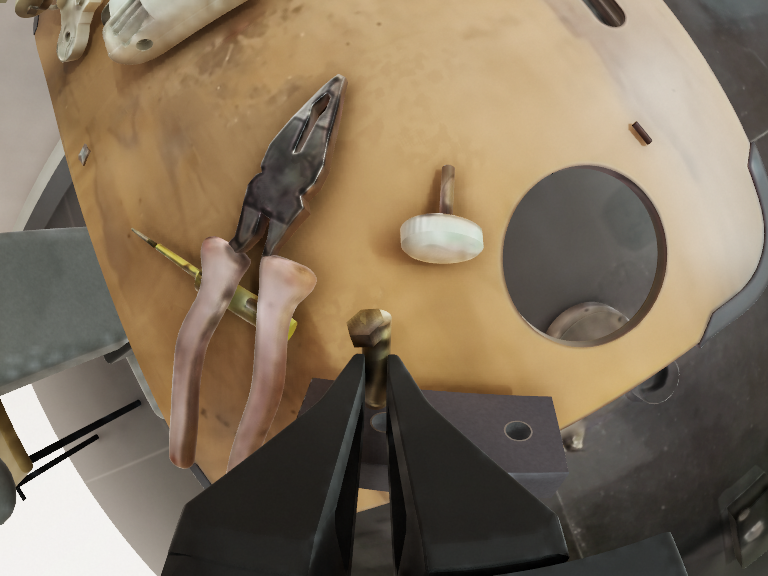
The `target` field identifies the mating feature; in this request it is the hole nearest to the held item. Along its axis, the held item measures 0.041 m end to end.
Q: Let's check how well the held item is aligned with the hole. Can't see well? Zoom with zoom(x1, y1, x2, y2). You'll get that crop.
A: zoom(300, 310, 450, 460)
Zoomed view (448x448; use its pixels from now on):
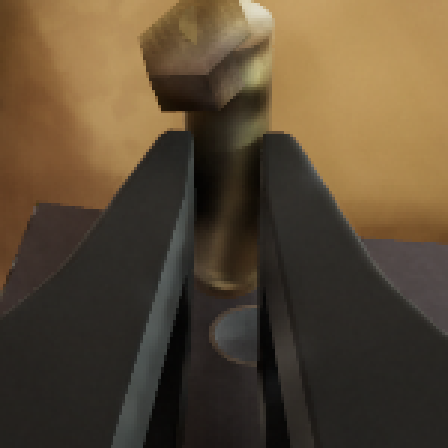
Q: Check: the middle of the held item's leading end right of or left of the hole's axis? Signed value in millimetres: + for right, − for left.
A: -3.5
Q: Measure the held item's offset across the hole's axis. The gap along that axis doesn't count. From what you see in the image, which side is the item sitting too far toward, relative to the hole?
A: The left
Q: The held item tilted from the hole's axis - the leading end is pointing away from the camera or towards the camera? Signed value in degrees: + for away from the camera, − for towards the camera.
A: 4
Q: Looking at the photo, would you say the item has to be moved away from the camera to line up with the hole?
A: No
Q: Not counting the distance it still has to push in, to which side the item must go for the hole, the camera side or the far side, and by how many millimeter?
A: To the camera side, 1.9 mm.
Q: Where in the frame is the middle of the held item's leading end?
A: (225, 277)
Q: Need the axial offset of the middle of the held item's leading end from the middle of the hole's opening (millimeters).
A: 8.7 mm
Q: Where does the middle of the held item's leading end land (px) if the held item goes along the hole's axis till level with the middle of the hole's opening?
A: (226, 322)
